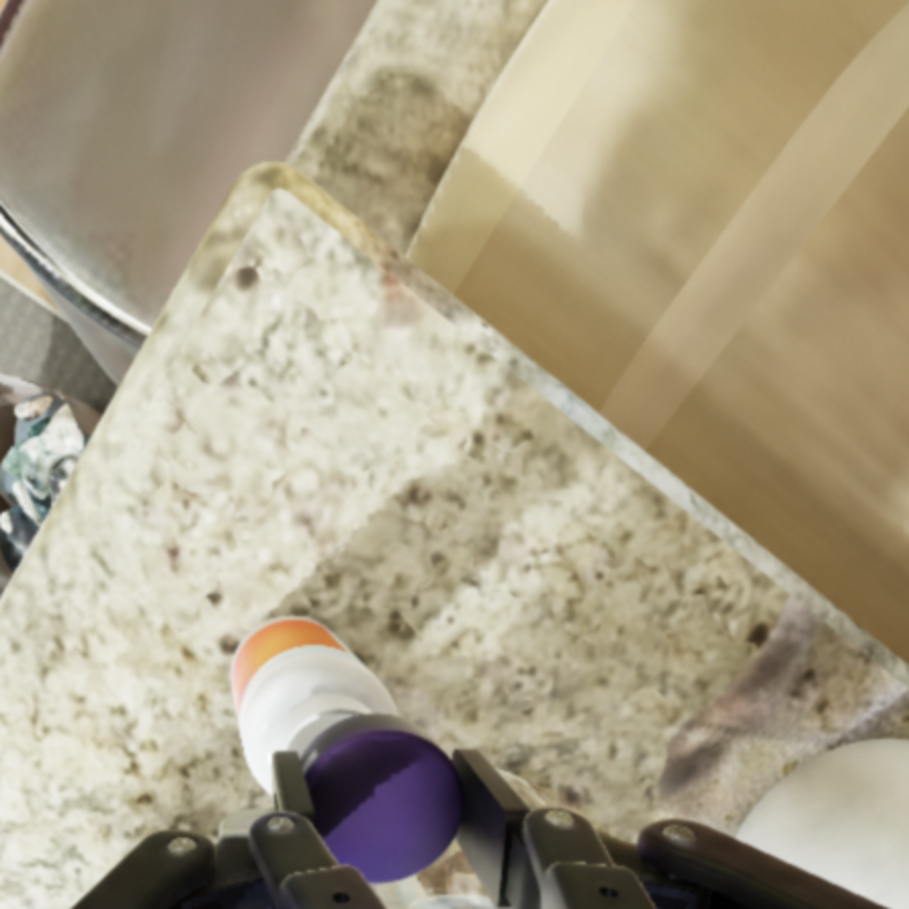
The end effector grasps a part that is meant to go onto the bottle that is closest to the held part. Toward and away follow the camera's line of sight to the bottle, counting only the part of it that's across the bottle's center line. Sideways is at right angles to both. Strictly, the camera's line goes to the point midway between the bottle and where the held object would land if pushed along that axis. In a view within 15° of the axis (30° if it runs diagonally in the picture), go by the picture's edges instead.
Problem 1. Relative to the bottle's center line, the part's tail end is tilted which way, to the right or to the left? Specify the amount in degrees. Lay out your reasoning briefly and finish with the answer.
Leading end at [369, 785]
10 mm back along its center line: [378, 803]
If it were straight, that would be at [379, 803]
The difference has a component of 0.8 px to the left
At about 4.14 px/mm, that's 0.8 / 4.14 = 0.2 mm
Its tail end leans asin(0.2 / 10) = 1° that way, so its leading end points to the right
Final answer: 1° left

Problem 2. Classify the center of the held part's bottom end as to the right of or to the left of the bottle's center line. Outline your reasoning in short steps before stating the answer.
Leading end at [369, 785], bottle at [337, 765]
Gap along the axis ≈ 19.0 mm
Pushed straight on, it lands at [352, 757]
Its miss has a component of 17.6 px to the right
Scale that way ≈ 3.52 px/mm
Offset = 17.6 / 3.52 = 5.0 mm
Final answer: right
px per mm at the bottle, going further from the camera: 3.2
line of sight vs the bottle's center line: 26°
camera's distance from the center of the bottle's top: 19.2 cm
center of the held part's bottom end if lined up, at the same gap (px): [351, 794]
